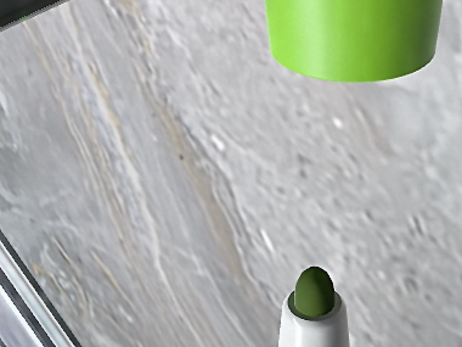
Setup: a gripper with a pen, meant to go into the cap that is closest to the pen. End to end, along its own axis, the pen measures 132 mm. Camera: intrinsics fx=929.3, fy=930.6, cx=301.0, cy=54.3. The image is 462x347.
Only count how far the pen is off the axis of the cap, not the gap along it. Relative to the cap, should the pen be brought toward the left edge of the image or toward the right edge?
It should be brought toward the right edge.
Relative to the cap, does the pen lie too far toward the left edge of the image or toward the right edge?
It lies too far toward the left edge.
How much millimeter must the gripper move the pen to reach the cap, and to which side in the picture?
2.3 mm to the right
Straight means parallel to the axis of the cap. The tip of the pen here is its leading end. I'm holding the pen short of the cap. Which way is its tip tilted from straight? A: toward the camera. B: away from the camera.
A
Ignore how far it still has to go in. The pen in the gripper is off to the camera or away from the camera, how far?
To the camera, 8.5 mm.
